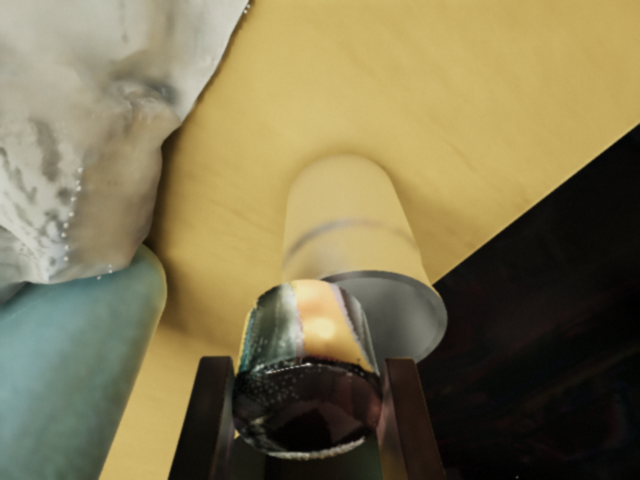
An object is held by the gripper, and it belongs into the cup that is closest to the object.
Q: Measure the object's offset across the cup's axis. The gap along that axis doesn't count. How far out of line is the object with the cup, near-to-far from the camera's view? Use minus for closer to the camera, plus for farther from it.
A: -10.0 mm
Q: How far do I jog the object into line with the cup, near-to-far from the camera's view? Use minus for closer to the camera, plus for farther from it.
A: +10.0 mm
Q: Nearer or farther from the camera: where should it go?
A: farther
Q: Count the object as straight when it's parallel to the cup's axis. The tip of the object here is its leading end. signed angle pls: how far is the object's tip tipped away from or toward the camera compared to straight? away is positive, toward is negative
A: +10.1°
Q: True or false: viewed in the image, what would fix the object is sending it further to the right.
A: True
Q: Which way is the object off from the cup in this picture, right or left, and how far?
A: Left, 17.0 mm
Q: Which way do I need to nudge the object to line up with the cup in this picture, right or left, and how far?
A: Right, 17.0 mm
